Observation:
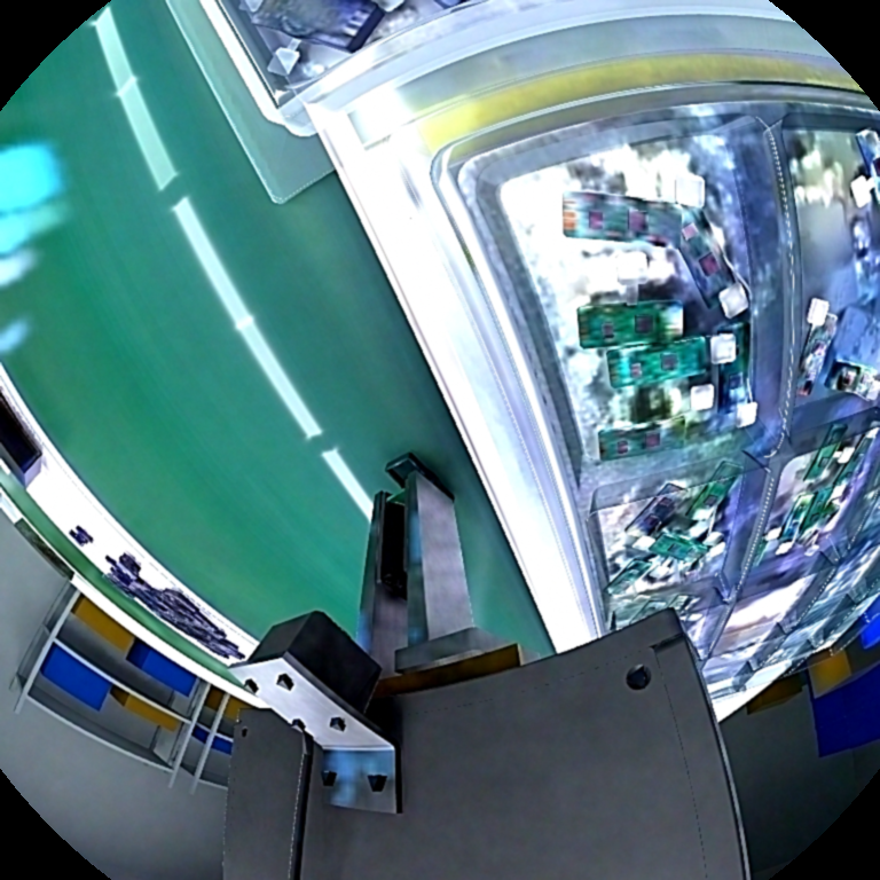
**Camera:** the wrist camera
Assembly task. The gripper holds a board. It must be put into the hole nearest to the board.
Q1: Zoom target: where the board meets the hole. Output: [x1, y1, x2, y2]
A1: [350, 460, 480, 590]
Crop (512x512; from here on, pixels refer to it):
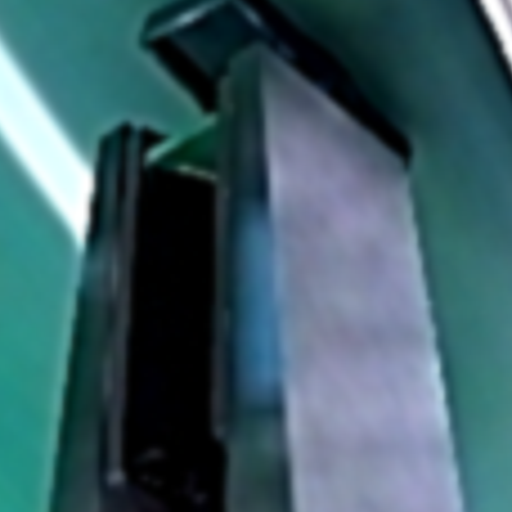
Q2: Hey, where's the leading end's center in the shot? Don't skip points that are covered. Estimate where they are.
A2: (261, 159)
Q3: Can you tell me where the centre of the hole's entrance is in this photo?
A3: (275, 108)
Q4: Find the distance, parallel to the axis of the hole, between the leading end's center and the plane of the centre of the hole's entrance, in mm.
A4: 8.2 mm
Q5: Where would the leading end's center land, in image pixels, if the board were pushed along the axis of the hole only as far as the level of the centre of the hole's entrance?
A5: (276, 106)
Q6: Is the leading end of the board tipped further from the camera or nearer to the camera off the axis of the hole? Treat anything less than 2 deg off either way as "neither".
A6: nearer
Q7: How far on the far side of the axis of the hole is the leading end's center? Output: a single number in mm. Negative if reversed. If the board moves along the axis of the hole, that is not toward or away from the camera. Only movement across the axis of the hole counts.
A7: -0.3
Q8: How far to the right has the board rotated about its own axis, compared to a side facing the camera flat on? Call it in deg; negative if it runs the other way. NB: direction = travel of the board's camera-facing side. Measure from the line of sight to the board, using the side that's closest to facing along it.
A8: -32
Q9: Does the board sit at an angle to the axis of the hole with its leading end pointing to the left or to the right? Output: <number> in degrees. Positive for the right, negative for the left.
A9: -28
